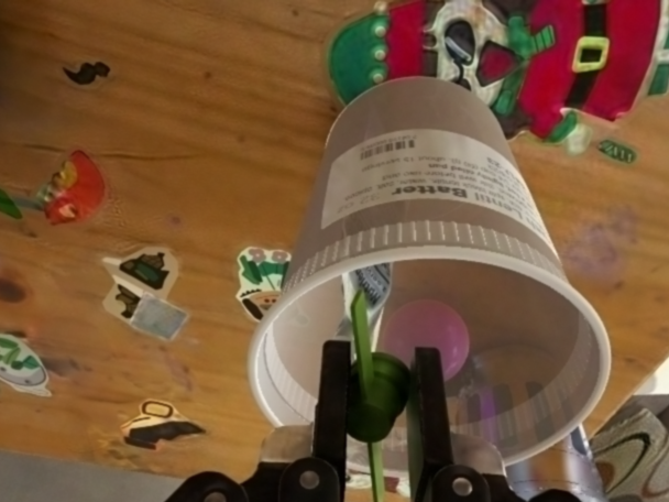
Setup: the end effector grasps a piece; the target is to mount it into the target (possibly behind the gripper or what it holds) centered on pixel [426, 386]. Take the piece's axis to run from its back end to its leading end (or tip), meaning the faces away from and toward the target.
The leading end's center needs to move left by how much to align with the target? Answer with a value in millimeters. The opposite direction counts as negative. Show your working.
Leading end at [380, 379], target at [426, 386]
Gap along the axis ≈ 19.8 mm
Pushed straight in, it lands at [381, 327]
Its miss has a component of 43.9 px left
Scale that way ≈ 3.2 px/mm
Offset = 43.9 / 3.2 = 13.7 mm
Final answer: -13.7
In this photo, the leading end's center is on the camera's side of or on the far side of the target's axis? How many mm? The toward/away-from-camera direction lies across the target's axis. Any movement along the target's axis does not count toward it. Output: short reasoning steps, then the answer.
Leading end at [380, 379], target at [426, 386]
Gap along the axis ≈ 19.8 mm
Pushed straight in, it lands at [381, 327]
Its miss has a component of 60.3 px towards the camera
Scale that way ≈ 2.1 px/mm
Offset = 60.3 / 2.1 = 28.7 mm
Final answer: Camera's side, 28.7 mm
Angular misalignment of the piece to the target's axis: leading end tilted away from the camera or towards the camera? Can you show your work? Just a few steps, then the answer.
Leading end at [380, 379]
10 mm back along its center line: [373, 400]
If it were straight, that would be at [380, 408]
The difference has a component of 6.4 px towards the camera
At about 2.3 px/mm, that's 6.4 / 2.3 = 2.8 mm
Its back end leans asin(2.8 / 10) = 16° that way, so its leading end points away from the camera
Final answer: Away
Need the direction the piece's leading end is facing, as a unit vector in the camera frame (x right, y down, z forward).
[0.19, -0.48, 0.85]
